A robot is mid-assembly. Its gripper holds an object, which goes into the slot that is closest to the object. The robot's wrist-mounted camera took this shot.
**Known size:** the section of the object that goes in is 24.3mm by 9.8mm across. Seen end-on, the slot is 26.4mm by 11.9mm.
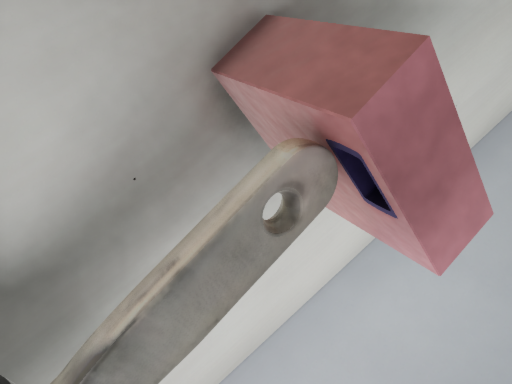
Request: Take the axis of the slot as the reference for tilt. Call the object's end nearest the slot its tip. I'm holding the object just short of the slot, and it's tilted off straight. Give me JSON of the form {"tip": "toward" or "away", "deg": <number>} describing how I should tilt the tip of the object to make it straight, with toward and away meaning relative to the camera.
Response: {"tip": "toward", "deg": 4}
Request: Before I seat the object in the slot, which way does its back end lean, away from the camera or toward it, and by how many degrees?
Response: Toward the camera, by 4 degrees.
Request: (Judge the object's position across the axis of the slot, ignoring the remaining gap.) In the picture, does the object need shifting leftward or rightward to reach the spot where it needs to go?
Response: It needs shifting rightward.
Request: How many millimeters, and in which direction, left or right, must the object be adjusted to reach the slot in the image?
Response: 14 mm, right
